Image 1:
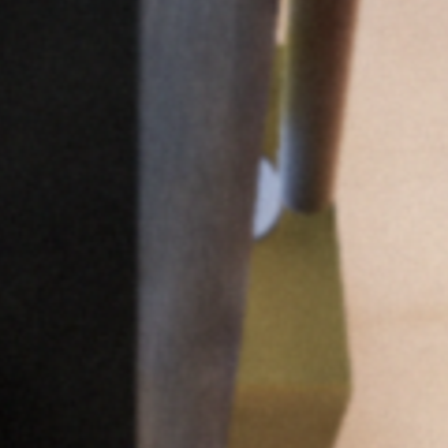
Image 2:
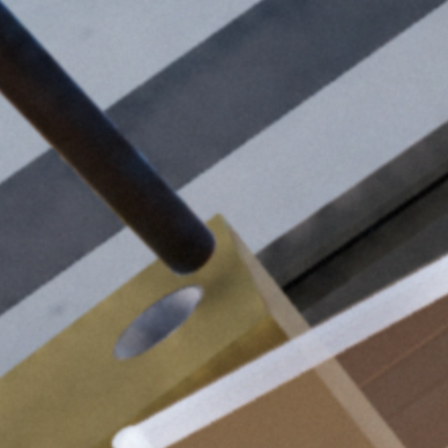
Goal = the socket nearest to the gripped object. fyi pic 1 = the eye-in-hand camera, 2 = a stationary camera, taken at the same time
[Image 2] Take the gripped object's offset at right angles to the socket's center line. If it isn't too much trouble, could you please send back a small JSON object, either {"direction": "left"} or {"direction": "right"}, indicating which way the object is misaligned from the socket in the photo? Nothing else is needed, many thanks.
{"direction": "right"}
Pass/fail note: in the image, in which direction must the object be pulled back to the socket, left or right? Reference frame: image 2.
Left
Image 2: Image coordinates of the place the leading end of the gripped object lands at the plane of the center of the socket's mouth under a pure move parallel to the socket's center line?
(217, 282)
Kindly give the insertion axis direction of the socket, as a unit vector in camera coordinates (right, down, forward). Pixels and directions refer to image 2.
[0.58, 0.76, 0.29]
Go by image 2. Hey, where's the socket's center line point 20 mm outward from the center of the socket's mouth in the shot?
(19, 147)
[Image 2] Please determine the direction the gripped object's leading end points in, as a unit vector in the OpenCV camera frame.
[0.64, 0.71, 0.29]
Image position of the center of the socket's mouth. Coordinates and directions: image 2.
(157, 322)
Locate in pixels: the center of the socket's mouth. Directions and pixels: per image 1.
(229, 193)
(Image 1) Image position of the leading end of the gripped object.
(306, 193)
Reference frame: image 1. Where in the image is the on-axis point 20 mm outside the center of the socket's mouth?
(253, 74)
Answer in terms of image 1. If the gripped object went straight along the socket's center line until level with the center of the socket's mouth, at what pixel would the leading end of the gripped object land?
(302, 207)
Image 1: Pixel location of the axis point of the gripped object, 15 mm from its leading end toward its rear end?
(314, 106)
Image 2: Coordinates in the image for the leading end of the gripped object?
(201, 262)
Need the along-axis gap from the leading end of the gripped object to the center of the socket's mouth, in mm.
2.4
